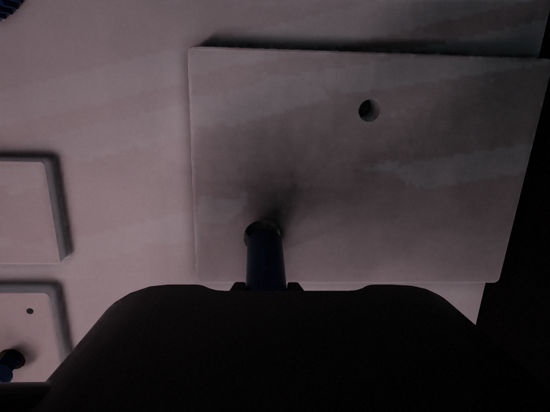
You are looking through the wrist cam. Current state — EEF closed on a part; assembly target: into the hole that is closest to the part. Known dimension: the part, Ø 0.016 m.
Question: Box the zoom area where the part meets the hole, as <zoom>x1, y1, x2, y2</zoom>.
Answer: <zoom>210, 180, 320, 290</zoom>
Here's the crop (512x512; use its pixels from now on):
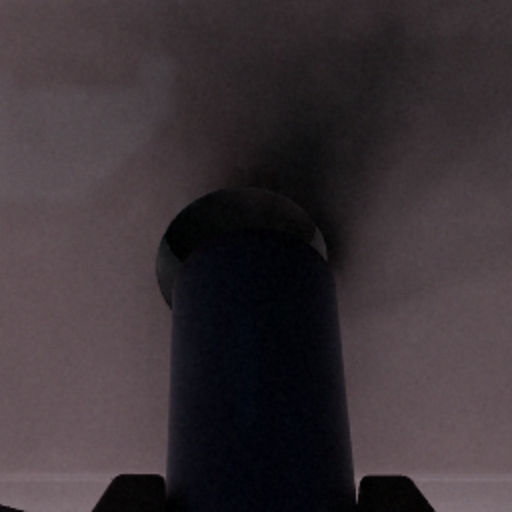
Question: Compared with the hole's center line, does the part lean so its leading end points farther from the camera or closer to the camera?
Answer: Closer
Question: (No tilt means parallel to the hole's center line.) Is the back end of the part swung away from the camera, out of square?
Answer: Yes
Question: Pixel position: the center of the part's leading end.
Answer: (254, 293)
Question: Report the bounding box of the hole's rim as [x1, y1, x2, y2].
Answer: [157, 187, 327, 342]
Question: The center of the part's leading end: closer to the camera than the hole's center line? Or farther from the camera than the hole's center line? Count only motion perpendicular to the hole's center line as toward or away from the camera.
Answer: Farther
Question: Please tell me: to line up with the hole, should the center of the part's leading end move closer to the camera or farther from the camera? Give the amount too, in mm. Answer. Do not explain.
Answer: Closer, 1.6 mm
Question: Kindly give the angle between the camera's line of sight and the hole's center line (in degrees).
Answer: 24°
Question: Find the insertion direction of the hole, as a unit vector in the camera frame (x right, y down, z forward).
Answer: [-0.05, -0.34, 0.94]
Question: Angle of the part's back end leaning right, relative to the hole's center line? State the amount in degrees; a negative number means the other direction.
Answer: -1
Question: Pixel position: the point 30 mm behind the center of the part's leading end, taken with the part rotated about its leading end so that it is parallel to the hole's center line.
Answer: (265, 446)
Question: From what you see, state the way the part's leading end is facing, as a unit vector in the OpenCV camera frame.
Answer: [-0.04, -0.49, 0.87]
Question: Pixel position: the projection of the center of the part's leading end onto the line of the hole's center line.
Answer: (243, 278)
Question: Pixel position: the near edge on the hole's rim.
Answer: (237, 187)
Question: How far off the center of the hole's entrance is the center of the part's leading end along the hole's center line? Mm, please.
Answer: 3.0 mm
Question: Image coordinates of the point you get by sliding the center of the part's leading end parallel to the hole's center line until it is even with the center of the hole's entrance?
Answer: (253, 280)
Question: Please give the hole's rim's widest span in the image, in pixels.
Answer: 170 px
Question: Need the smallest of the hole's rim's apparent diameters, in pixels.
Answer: 154 px
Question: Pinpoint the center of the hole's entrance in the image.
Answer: (242, 266)
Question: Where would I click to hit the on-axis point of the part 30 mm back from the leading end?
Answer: (260, 496)
